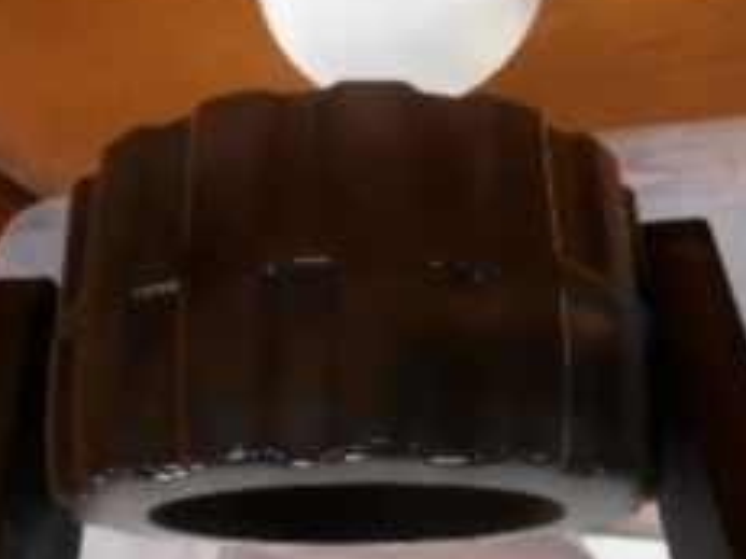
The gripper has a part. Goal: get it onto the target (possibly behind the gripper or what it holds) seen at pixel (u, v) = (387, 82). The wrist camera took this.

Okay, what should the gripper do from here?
Swing the part's rear end 6 degrees to the left, pivoting on its leading end. Shift the part 2.5 mm to the right and 2.8 mm nearer to the camera. Then guide it straight on.

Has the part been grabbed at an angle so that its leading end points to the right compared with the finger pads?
Yes
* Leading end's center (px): x=351, y=226
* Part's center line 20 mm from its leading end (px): x=354, y=402
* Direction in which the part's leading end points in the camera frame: [-0.01, -0.90, 0.44]
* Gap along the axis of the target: 17.8 mm
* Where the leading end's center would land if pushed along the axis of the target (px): x=365, y=93
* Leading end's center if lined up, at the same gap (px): x=375, y=218
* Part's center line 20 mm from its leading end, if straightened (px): x=333, y=401
